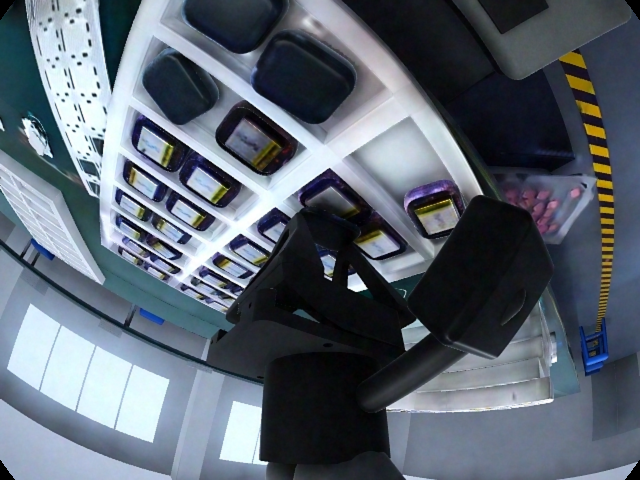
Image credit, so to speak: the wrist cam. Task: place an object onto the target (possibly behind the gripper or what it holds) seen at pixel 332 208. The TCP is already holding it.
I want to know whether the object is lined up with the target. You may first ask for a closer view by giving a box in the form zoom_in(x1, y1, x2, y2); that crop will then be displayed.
zoom_in(250, 150, 380, 280)
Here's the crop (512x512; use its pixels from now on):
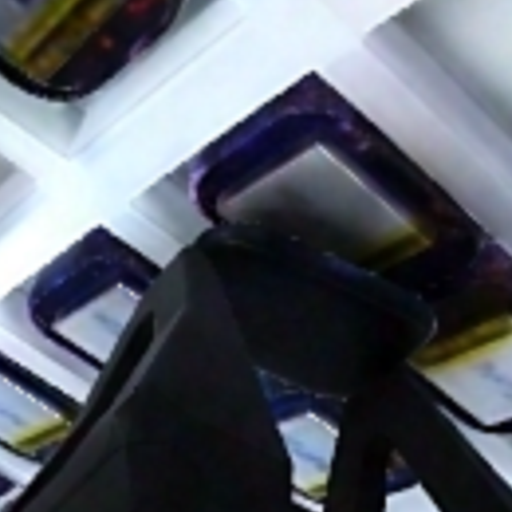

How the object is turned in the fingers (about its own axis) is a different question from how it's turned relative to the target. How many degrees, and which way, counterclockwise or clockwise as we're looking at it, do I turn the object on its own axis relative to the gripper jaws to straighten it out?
11 degrees clockwise

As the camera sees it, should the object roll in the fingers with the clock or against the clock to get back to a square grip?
with the clock

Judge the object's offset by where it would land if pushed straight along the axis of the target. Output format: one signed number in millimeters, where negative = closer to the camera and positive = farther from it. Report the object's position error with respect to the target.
19.0

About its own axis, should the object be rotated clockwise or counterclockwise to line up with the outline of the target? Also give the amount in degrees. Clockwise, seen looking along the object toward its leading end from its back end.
clockwise, 18°

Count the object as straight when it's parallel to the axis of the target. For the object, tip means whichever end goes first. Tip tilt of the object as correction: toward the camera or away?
As correction, the tip should be tilted 2° away from the camera.

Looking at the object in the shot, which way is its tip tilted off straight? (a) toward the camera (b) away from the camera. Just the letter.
a

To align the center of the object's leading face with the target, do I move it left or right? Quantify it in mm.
right, 2.1 mm
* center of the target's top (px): (323, 229)
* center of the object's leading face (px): (293, 313)
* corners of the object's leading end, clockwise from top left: (219, 204), (458, 312), (353, 401), (143, 315)
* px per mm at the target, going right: 5.9
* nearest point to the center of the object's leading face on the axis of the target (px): (319, 248)
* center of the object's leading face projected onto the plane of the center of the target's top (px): (297, 294)
